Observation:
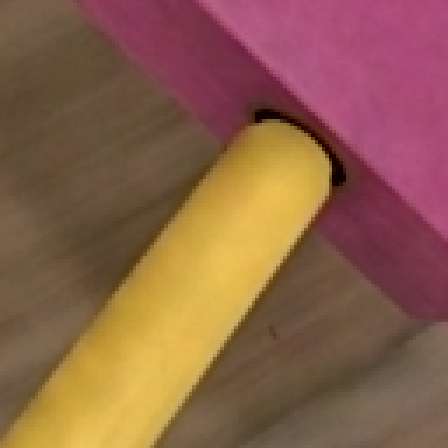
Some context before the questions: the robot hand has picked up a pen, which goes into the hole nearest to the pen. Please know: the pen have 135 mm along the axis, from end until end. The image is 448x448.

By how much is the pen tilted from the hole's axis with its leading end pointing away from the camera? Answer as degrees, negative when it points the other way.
8
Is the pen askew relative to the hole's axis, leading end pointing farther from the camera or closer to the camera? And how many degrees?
8° farther
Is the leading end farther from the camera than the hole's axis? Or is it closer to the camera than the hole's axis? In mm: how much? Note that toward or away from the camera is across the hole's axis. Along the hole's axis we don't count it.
2 mm closer
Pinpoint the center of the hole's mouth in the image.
(300, 147)
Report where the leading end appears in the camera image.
(295, 148)
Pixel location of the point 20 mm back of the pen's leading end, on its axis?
(213, 261)
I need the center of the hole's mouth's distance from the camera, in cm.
20.1 cm
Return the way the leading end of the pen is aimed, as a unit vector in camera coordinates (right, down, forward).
[0.55, -0.65, 0.53]
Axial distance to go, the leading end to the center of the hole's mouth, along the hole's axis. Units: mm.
1 mm
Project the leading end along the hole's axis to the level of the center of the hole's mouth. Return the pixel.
(300, 142)
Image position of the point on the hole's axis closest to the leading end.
(294, 153)
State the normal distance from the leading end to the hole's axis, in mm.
2
